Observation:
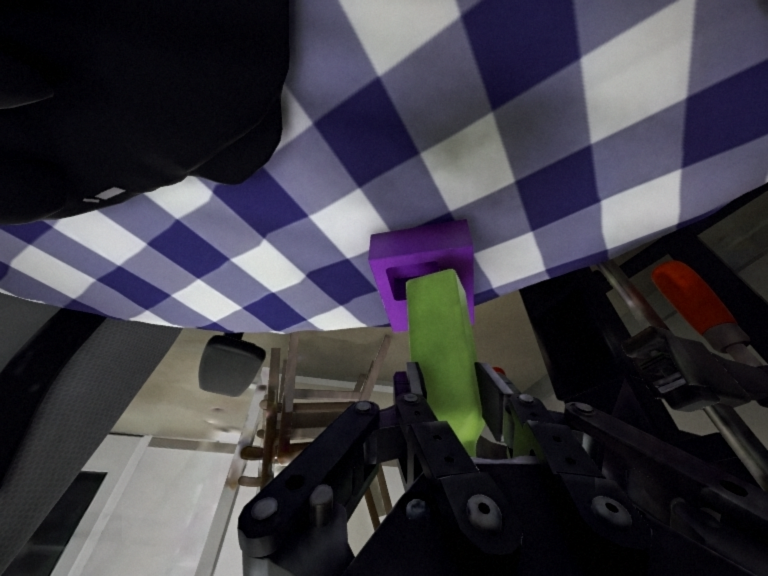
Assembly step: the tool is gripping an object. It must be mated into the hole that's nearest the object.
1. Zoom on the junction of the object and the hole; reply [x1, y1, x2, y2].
[280, 190, 550, 460]
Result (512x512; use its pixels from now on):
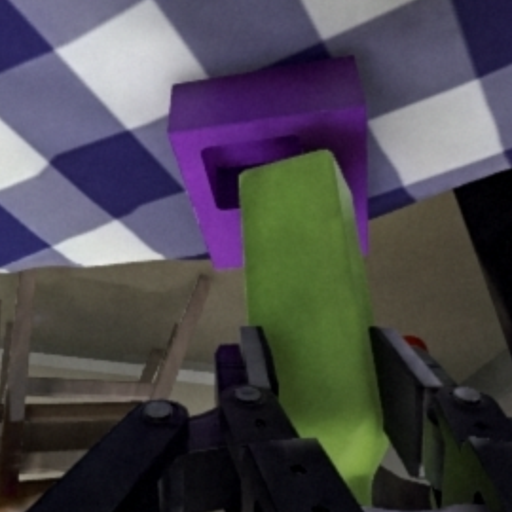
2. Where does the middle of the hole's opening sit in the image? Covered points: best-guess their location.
(255, 175)
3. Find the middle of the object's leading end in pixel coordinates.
(295, 179)
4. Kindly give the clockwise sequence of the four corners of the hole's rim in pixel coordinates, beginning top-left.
(198, 148), (300, 133), (308, 200), (217, 211)
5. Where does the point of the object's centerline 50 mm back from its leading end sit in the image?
(313, 321)
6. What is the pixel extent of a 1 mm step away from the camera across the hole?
1.9
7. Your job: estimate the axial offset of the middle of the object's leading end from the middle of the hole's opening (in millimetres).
6.7 mm
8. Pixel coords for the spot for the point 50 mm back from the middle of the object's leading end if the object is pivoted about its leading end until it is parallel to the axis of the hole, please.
(310, 307)
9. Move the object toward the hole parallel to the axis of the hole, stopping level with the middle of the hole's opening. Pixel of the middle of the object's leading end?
(293, 165)
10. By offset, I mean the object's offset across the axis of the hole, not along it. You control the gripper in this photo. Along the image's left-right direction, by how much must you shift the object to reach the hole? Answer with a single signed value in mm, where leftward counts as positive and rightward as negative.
+13.6 mm
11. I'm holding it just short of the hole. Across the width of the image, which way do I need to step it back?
To the left.
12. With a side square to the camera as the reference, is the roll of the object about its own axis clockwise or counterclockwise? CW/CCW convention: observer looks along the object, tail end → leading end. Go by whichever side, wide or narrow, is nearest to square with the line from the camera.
Counterclockwise
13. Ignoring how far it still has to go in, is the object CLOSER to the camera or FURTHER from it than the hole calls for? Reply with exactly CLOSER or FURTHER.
CLOSER
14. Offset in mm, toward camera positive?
3.2 mm
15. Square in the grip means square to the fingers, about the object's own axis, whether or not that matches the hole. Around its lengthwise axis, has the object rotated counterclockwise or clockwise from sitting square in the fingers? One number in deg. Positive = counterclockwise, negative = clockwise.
26
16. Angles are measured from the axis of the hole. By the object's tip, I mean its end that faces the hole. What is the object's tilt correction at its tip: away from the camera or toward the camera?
The tip needs 11° away from the camera.
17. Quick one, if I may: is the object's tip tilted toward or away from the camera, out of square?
Toward
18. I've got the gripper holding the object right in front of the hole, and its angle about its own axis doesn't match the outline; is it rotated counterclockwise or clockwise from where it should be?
It's rotated 13° counterclockwise from where it should be.
